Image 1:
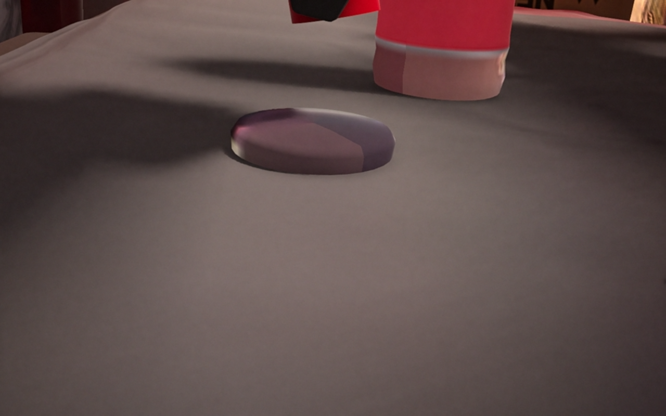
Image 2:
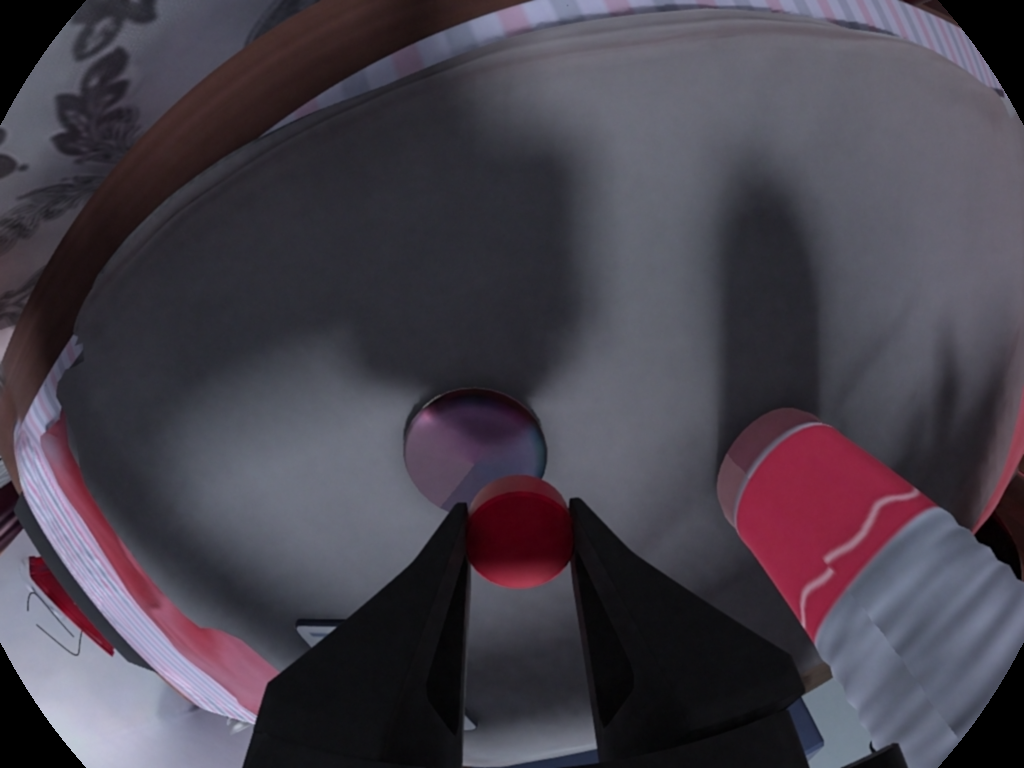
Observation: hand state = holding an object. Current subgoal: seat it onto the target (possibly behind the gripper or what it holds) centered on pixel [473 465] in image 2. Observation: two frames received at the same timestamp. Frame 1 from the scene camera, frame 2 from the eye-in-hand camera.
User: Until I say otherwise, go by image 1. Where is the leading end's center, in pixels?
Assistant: (336, 16)
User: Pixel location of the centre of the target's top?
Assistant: (313, 123)
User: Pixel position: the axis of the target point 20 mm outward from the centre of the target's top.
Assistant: (317, 63)
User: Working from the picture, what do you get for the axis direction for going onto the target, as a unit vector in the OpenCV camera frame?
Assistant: [-0.07, 0.93, 0.35]
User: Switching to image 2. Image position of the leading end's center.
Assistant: (518, 522)
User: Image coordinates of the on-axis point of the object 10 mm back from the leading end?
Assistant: (519, 537)
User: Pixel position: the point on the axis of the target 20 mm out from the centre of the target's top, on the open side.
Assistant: (468, 496)
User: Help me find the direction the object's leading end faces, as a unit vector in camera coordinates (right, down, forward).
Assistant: [-0.01, -0.10, 1.00]
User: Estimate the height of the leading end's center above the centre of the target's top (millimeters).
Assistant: 33.4 mm
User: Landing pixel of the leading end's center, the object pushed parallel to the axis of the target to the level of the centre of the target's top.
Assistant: (515, 465)
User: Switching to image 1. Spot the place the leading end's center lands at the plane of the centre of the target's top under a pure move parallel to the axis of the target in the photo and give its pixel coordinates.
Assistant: (329, 113)
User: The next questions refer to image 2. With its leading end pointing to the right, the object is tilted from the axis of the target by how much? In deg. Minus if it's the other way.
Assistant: 1
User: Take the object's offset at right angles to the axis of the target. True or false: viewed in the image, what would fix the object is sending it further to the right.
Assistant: False
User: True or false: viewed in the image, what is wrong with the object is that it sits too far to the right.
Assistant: True
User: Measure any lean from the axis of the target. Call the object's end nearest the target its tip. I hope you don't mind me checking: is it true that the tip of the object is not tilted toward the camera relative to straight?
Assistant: Yes
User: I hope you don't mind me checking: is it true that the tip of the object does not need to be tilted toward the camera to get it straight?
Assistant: No
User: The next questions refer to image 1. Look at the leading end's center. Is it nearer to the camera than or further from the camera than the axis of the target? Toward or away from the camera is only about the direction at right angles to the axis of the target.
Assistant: further
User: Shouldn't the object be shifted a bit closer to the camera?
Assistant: Yes
